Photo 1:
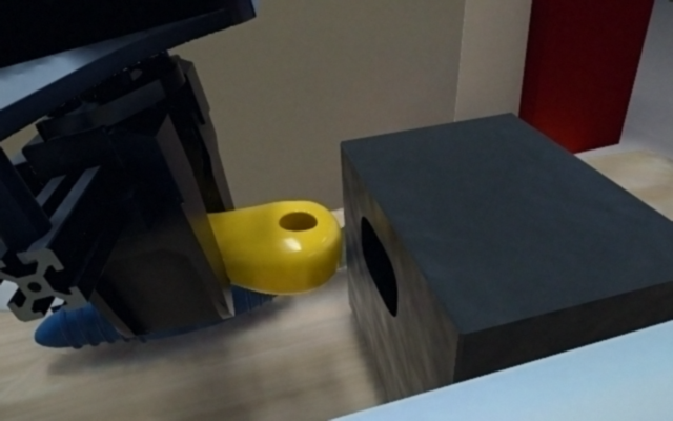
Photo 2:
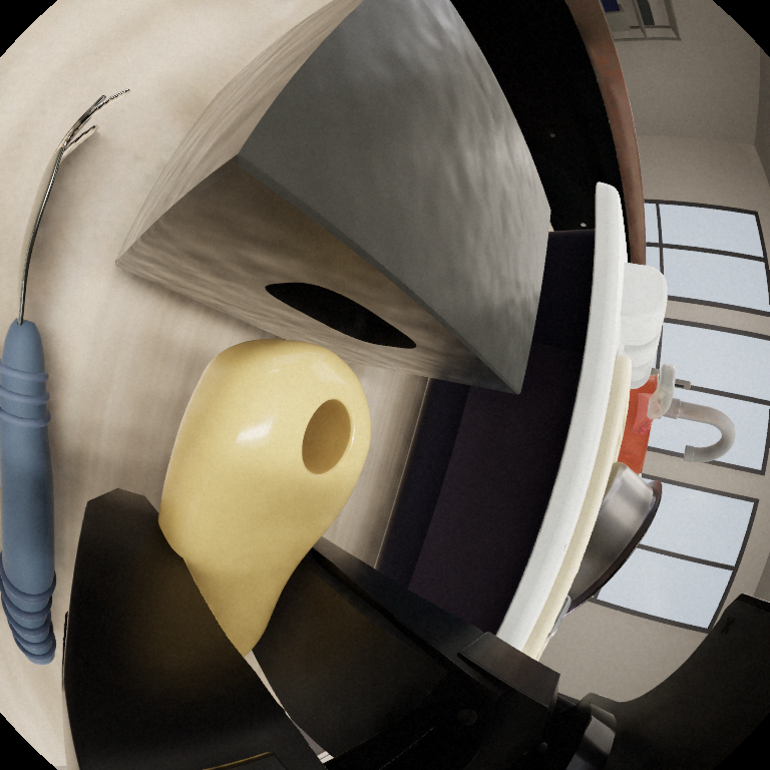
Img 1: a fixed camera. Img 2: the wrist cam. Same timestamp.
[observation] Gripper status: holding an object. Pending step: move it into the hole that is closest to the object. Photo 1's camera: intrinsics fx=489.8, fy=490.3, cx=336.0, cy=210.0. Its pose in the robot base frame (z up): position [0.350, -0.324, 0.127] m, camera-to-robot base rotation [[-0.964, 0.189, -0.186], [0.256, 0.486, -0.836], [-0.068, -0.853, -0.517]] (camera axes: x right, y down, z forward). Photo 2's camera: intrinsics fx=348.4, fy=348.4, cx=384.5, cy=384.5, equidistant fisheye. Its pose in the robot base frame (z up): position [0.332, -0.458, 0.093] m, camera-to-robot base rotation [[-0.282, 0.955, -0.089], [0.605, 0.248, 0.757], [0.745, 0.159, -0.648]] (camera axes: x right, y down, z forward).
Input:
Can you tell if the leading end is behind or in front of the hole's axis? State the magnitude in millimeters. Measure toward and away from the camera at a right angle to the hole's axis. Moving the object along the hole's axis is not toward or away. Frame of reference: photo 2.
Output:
In front, 8 mm
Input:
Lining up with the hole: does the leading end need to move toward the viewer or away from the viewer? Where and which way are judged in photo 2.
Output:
Away
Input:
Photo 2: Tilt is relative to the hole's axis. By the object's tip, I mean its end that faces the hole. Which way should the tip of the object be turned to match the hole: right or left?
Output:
Left
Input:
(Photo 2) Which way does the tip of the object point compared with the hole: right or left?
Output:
Right
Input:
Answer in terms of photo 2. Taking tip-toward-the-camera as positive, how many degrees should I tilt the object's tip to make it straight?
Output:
9 degrees
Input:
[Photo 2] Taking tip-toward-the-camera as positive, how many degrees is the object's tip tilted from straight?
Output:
-9 degrees
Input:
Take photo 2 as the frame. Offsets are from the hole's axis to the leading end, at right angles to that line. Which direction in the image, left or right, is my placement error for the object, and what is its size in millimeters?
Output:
Left, 3 mm
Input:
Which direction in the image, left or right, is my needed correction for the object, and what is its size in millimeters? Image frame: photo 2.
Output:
Right, 3 mm
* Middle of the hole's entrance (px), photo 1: [377, 264]
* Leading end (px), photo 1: [341, 242]
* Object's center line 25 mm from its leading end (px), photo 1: [246, 247]
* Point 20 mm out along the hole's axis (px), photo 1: [302, 281]
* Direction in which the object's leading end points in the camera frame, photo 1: [1.00, -0.05, 0.09]
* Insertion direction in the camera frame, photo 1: [0.96, -0.19, 0.19]
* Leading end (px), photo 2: [315, 349]
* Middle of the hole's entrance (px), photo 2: [345, 319]
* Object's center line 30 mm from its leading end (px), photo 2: [242, 547]
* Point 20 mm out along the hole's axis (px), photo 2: [310, 433]
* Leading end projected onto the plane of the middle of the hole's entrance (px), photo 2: [331, 302]
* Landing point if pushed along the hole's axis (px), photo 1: [368, 236]
